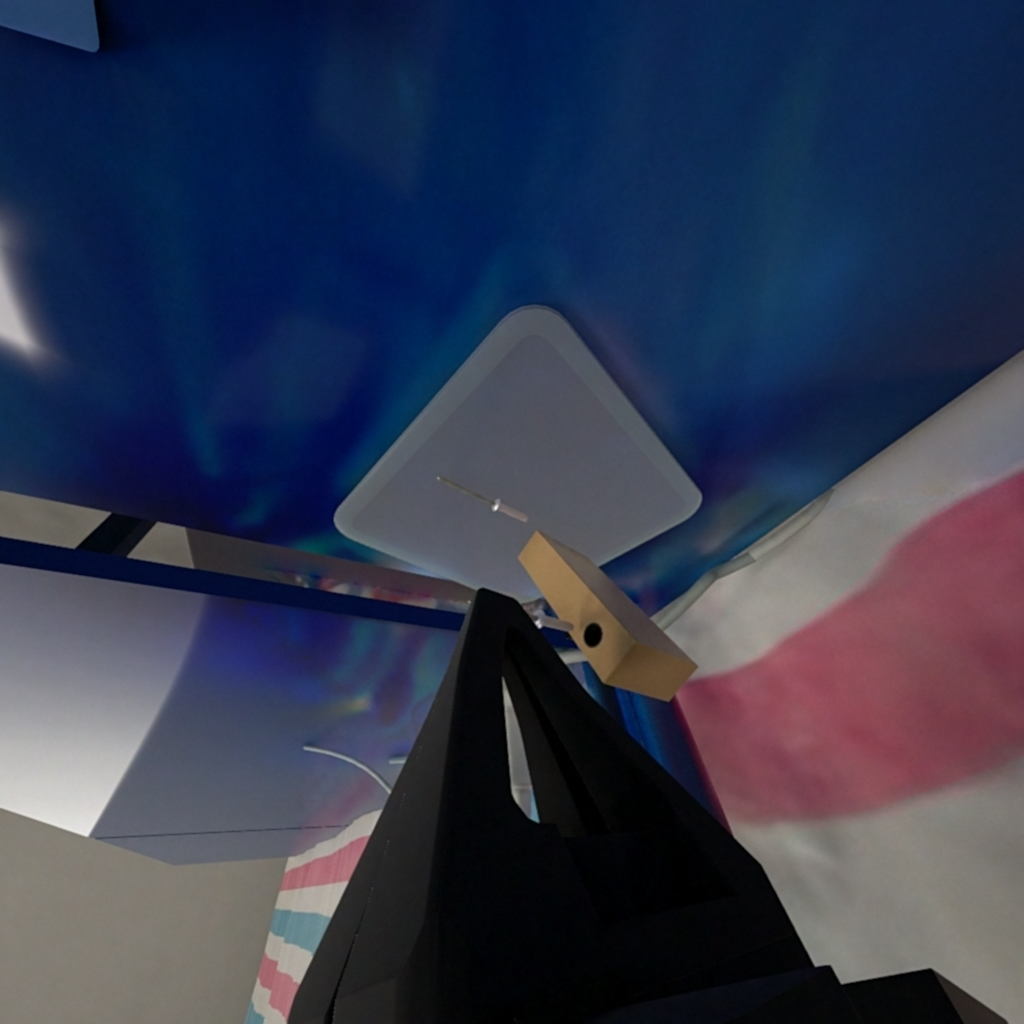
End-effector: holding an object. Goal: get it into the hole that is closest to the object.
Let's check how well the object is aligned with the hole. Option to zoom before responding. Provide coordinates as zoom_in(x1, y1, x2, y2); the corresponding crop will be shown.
zoom_in(510, 570, 630, 690)
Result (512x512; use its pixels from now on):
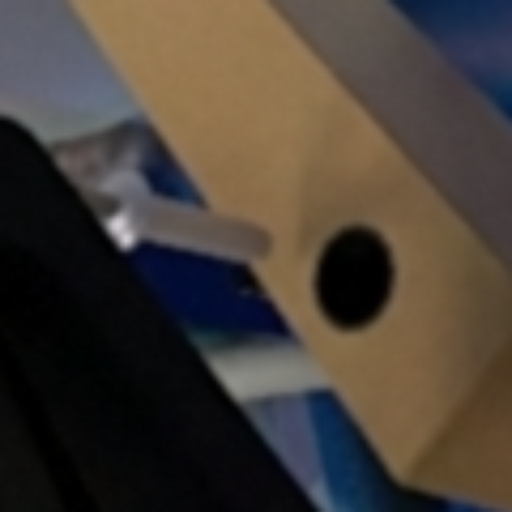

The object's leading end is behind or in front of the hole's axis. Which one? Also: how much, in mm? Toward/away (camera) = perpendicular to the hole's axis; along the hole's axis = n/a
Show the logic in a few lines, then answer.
Leading end at (264, 245), hole at (353, 277)
Gap along the axis ≈ 3.2 mm
Pushed straight in, it lands at (289, 255)
Its miss has a component of 67.4 px away from the viewer
Scale that way ≈ 9.13 px/mm
Offset = 67.4 / 9.13 = 7.4 mm
Answer: behind, 7.4 mm

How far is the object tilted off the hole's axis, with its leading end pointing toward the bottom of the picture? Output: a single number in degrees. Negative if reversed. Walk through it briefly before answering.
Leading end at (264, 245)
10 mm back along its center line: (185, 225)
If it were straight, that would be at (182, 214)
The difference has a component of 9.3 px toward the bottom of the picture
At about 12.58 px/mm, that's 9.3 / 12.58 = 0.7 mm
Its tail end leans asin(0.7 / 10) = 4° that way, so its leading end points toward the top of the picture
Answer: -4

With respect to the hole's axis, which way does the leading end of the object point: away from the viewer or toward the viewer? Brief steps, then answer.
If it were straight, the object would be seen about 44° from end-on
It's seen about 40° from end-on
Its tail end leans 44 - 40 = 4° toward the viewer, so its leading end points away from the viewer
Answer: away
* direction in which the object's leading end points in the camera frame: [0.74, 0.35, 0.57]
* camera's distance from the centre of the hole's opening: 13.4 cm
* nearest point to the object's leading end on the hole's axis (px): (327, 267)
